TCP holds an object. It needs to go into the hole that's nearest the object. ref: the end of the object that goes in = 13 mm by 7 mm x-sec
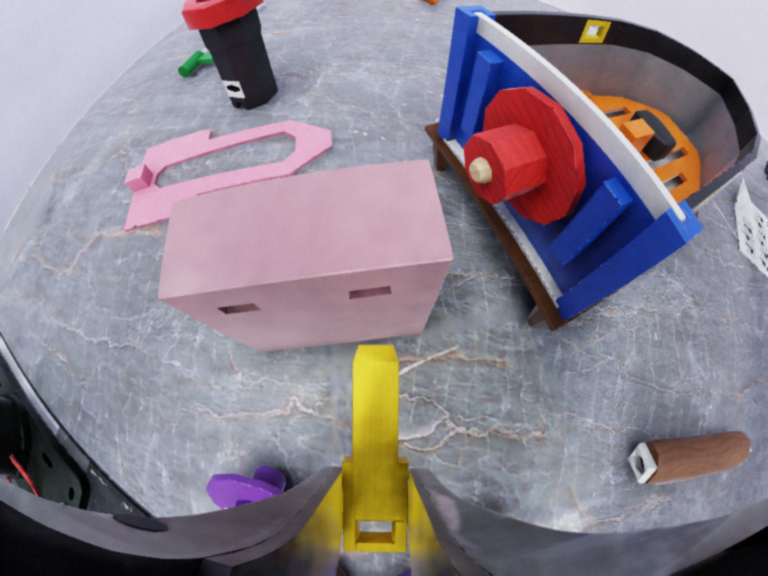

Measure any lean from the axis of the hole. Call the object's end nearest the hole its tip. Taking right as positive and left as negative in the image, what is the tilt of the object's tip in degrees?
7.6°

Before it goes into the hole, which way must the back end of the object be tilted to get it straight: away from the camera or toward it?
The back end must be tilted 7.6° toward the camera.

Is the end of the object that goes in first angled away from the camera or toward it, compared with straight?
toward

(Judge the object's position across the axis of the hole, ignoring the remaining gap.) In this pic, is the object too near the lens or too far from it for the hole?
Too near
